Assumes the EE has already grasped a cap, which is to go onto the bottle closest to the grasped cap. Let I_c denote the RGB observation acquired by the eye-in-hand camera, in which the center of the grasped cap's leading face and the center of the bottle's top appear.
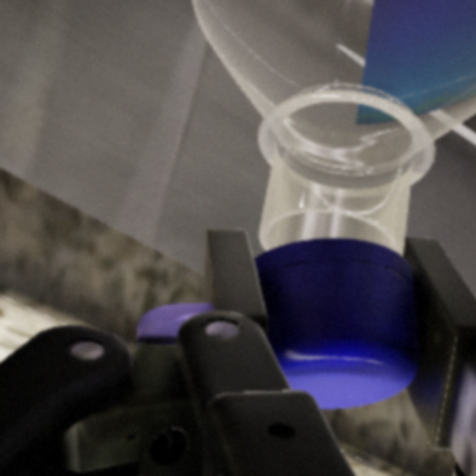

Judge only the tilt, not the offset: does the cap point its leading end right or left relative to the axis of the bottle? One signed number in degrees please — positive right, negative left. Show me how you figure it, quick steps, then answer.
Leading end at (324,278)
10 mm back along its center line: (328,330)
If it were straight, that would be at (316,329)
The difference has a component of 11.1 px right
At about 5.94 px/mm, that's 11.1 / 5.94 = 1.9 mm
Its tail end leans asin(1.9 / 10) = 11° that way, so its leading end points left
Answer: -11

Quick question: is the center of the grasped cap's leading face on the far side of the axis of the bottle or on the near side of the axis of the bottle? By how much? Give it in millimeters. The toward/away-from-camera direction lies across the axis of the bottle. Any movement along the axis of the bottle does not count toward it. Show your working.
Leading end at (324,278), bottle at (329,245)
Gap along the axis ≈ 4.9 mm
Pushed straight on, it lands at (328,254)
Its miss has a component of 9.4 px to the far side
Scale that way ≈ 2.75 px/mm
Offset = 9.4 / 2.75 = 3.4 mm
Answer: 3.4 mm to the far side

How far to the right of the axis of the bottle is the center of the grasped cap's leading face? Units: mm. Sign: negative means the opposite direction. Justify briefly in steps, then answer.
Leading end at (324,278), bottle at (329,245)
Gap along the axis ≈ 4.9 mm
Pushed straight on, it lands at (328,254)
Its miss has a component of 0.2 px left
Scale that way ≈ 5.73 px/mm
Offset = 0.2 / 5.73 = 0.0 mm
Answer: 0.0
